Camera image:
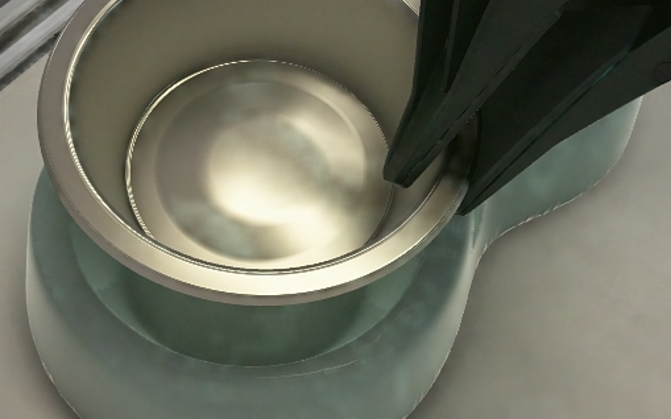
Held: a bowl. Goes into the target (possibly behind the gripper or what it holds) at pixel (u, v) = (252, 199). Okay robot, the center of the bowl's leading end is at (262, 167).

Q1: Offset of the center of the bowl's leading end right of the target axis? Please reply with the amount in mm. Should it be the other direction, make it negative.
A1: 2.6

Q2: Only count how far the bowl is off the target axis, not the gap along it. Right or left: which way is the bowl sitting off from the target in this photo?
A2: right

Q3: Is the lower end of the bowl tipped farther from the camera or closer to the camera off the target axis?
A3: farther

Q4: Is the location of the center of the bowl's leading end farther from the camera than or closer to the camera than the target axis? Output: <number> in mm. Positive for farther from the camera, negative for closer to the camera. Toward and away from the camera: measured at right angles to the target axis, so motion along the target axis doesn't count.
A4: 8.3
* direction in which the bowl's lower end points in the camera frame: [-0.10, 0.47, 0.88]
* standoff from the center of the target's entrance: 7.9 mm
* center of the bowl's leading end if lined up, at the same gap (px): (253, 186)
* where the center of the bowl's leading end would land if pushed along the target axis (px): (261, 180)
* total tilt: 7°
